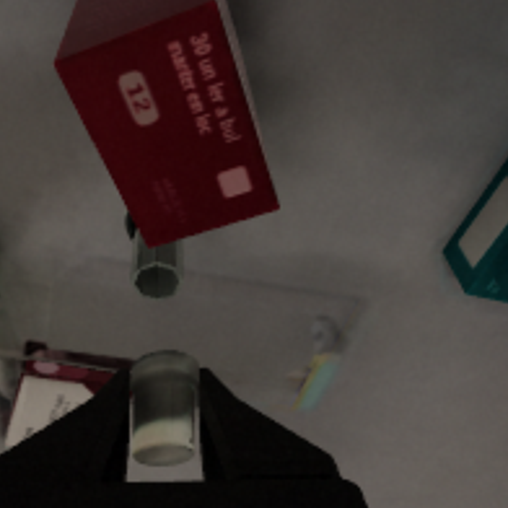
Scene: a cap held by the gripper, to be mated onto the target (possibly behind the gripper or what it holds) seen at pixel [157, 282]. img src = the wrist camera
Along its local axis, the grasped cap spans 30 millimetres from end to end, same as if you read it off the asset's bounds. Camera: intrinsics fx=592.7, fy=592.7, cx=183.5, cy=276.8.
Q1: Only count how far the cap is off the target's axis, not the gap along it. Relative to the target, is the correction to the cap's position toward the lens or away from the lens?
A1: Toward the lens
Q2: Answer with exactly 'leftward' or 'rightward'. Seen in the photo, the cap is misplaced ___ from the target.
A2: rightward
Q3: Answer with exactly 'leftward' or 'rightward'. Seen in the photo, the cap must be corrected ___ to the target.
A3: leftward
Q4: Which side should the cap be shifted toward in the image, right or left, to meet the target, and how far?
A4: Left, 2.9 mm
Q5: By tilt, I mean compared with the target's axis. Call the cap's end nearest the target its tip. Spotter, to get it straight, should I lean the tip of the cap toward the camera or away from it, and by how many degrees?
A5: Away from the camera, 11°
